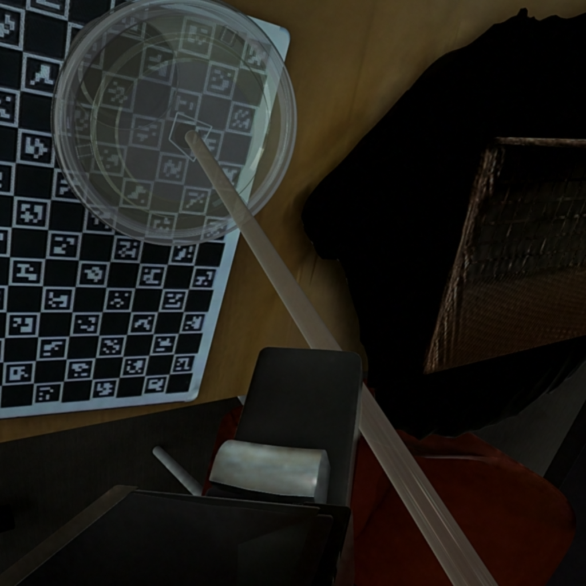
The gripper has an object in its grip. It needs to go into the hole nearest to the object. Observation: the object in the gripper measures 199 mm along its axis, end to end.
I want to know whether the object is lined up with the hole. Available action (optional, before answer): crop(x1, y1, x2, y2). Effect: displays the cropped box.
crop(150, 100, 250, 200)
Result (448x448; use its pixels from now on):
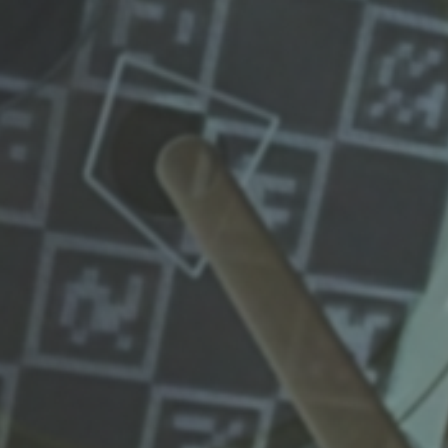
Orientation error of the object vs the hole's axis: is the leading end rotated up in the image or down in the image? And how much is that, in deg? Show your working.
Leading end at (189, 167)
30 mm back along its center line: (275, 304)
If it were straight, that would be at (298, 268)
The difference has a component of 32.6 px down in the image
At about 11.96 px/mm, that's 32.6 / 11.96 = 2.7 mm
Its back end leans asin(2.7 / 30) = 5° that way, so its leading end points up in the image
=> 5 degrees up
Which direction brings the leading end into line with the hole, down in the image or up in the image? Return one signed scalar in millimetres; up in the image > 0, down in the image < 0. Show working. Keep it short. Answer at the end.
Leading end at (189, 167), hole at (187, 166)
Gap along the axis ≈ 0.7 mm
Pushed straight in, it lands at (187, 165)
Its miss has a component of 1.4 px up in the image
Scale that way ≈ 11.03 px/mm
Offset = 1.4 / 11.03 = 0.1 mm
=> -0.1
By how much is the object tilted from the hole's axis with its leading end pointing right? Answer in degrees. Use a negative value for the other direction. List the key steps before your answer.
Leading end at (189, 167)
30 mm back along its center line: (275, 304)
If it were straight, that would be at (298, 268)
The difference has a component of 25.0 px left
At about 11.8 px/mm, that's 25.0 / 11.8 = 2.1 mm
Its back end leans asin(2.1 / 30) = 4° that way, so its leading end points right
=> +4
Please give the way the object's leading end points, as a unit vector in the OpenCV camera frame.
[-0.37, -0.58, 0.72]
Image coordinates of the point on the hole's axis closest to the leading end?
(189, 168)
